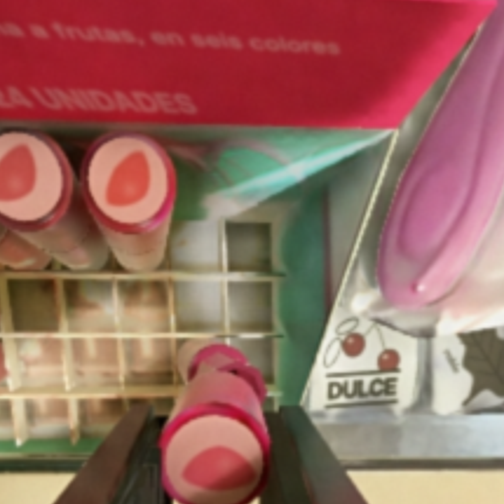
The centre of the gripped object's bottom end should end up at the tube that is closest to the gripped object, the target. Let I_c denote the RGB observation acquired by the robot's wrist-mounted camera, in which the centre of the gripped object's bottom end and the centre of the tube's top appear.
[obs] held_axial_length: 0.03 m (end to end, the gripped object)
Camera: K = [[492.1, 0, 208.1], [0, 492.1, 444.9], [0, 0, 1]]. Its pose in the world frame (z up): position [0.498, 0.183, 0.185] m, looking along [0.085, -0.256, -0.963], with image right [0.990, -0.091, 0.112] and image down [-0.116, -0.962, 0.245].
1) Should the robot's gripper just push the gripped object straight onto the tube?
No. Swing the gripped object's tail end 8° right and 3° up in the image, pivoting on its leading end. Move the gripped object 5 mm right and 4 mm up in the image. Then slide it straight on.
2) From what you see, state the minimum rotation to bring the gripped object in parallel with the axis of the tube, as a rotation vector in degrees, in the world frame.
[-2, 9, 0]
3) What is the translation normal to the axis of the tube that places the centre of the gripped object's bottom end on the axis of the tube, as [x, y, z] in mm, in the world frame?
[4.9, 3.2, 0.0]
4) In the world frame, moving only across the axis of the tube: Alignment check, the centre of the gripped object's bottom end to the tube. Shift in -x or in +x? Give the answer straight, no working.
+x
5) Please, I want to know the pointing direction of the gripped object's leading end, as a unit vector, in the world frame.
[0.15, 0.04, -0.99]
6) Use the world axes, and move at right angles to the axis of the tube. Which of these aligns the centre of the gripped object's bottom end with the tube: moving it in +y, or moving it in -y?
+y
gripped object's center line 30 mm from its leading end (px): (214, 462)
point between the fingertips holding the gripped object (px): (216, 460)
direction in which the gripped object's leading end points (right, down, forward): [0.03, -0.29, 0.96]
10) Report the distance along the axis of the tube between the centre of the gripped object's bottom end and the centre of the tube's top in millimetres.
Unclear when looking along the axis: roughly 0 to 7 mm. A side view would help.
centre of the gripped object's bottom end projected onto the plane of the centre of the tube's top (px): (214, 409)
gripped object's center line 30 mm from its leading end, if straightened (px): (245, 452)
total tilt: 9°
